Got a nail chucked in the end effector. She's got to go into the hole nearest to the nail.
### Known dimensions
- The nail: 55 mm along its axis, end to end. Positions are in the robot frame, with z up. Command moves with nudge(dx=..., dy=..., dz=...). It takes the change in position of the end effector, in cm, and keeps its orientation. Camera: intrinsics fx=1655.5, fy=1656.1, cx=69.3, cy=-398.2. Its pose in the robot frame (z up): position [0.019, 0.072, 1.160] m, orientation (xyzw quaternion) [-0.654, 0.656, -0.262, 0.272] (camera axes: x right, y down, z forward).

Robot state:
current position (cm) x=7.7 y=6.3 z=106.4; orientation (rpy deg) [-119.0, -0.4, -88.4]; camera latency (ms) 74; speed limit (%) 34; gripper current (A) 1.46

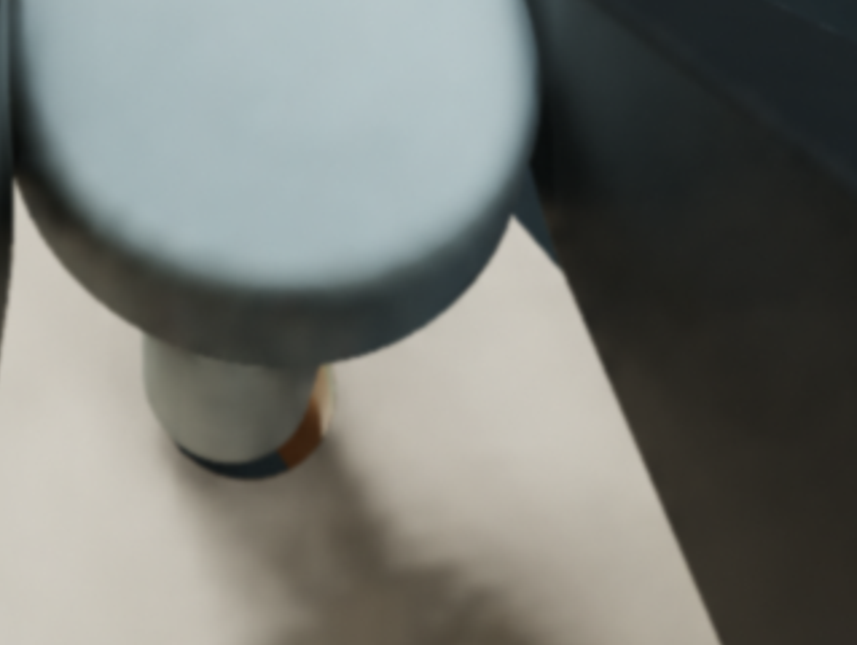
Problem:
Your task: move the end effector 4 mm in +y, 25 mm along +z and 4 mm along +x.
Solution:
nudge(dx=0.4, dy=0.4, dz=2.5)
